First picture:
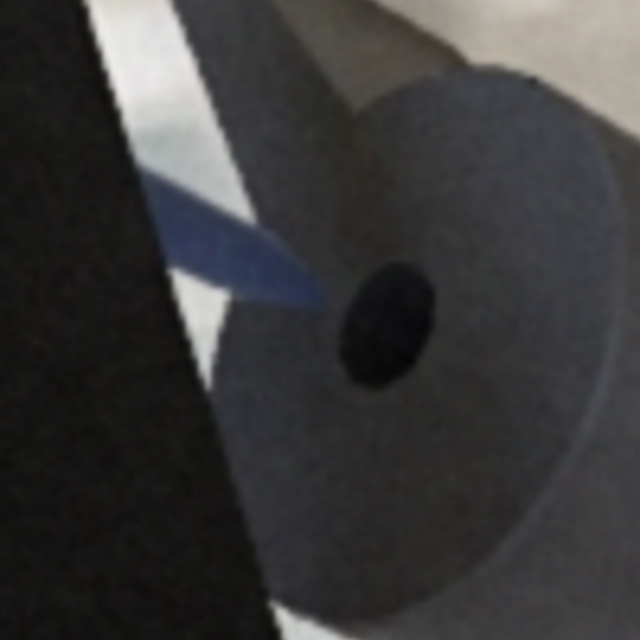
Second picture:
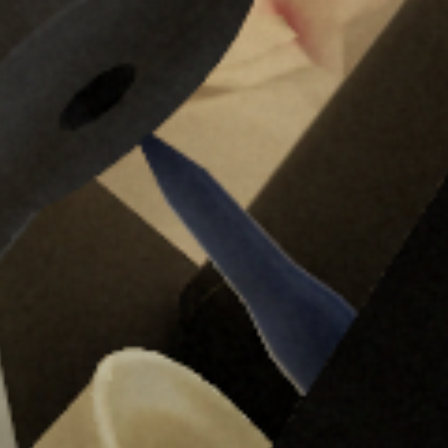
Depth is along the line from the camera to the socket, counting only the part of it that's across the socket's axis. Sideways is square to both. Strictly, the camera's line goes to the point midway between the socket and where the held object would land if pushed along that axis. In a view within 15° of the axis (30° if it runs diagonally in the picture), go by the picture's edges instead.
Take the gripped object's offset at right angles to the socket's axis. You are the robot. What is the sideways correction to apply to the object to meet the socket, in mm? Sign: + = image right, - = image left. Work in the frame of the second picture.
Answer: -1.2 mm
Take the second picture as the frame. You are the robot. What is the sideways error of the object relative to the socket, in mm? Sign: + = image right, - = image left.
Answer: +1.2 mm
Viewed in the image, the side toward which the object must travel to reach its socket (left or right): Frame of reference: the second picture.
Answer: Left
